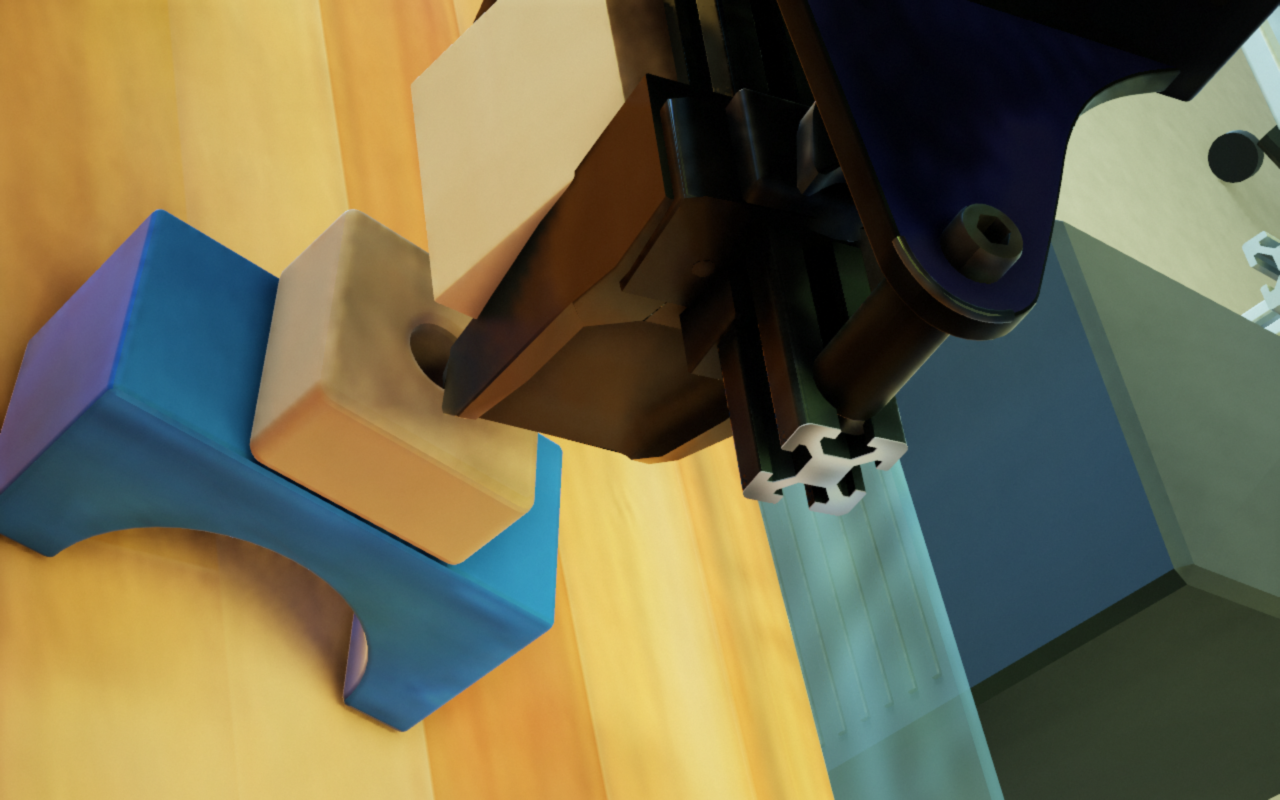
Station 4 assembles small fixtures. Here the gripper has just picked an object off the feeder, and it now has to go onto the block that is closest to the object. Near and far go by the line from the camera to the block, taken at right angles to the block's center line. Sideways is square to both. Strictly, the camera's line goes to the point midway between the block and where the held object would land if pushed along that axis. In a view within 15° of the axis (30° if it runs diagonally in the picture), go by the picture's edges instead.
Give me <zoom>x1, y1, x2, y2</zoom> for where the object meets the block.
<zoom>50, 0, 740, 690</zoom>
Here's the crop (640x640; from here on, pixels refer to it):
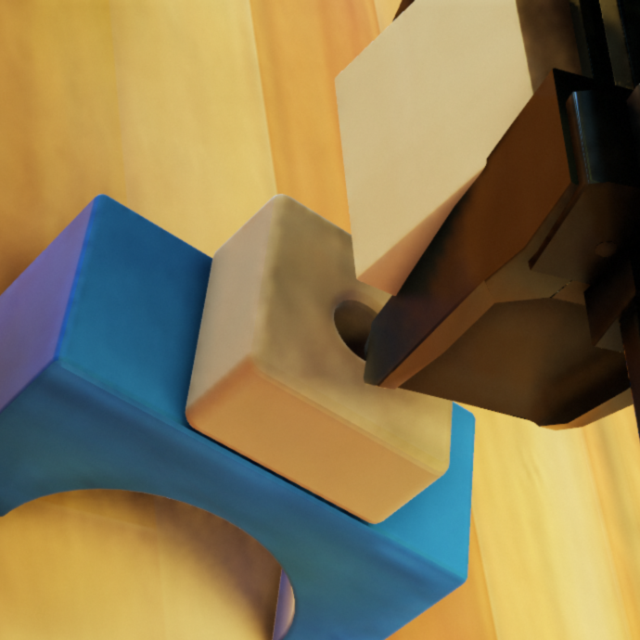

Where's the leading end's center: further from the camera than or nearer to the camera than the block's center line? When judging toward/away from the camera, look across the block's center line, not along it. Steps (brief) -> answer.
Leading end at [444, 222], block at [364, 328]
Gap along the axis ≈ 20.3 mm
Pushed straight on, it lands at [335, 317]
Its miss has a component of 14.3 px nearer to the camera
Scale that way ≈ 4.97 px/mm
Offset = 14.3 / 4.97 = 2.9 mm
So: Nearer

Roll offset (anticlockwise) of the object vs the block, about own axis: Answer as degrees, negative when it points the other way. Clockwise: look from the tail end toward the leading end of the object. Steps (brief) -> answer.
Across its leading end, its midline runs from [343, 175] to [537, 265]
Matched to the block, that would run from [343, 156] to [539, 283]
So it's rolled about 11° anticlockwise
So: 11

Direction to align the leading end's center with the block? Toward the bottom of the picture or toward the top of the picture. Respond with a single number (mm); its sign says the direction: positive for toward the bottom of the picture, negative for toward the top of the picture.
3.2
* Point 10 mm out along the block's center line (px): [416, 283]
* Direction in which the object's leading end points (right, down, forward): [-0.67, 0.51, 0.54]
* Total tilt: 0 deg
